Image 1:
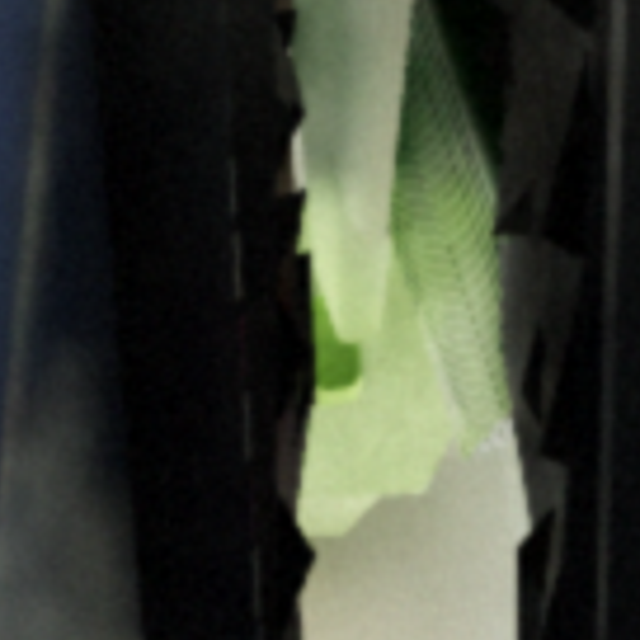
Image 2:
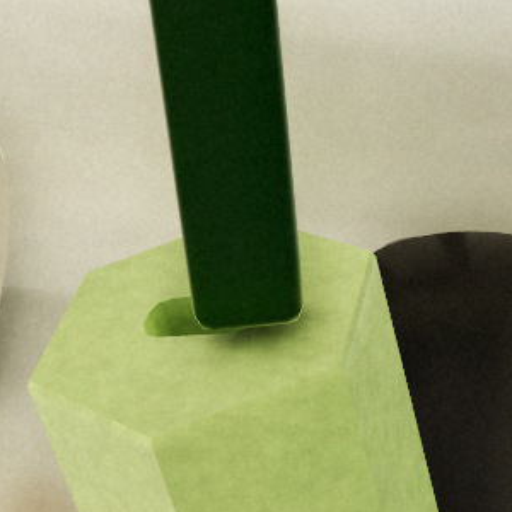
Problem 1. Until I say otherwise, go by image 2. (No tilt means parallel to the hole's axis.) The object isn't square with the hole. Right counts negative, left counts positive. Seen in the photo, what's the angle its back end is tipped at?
-8°

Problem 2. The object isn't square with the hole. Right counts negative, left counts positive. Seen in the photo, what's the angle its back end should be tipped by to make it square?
8°

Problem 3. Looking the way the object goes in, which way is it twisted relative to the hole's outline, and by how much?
Counterclockwise, 15°

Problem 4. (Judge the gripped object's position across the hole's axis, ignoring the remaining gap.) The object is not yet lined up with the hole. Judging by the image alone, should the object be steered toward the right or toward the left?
Toward the left

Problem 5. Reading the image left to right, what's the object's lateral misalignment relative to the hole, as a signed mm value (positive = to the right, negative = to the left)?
+3.7 mm

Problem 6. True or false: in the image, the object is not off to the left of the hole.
True

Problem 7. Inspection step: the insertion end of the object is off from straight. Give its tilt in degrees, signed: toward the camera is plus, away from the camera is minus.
-5°

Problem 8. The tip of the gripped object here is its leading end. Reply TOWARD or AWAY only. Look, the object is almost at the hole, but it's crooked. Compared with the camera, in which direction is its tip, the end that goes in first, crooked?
AWAY

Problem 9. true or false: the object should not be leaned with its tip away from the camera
true

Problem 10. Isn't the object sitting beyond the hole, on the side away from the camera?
No
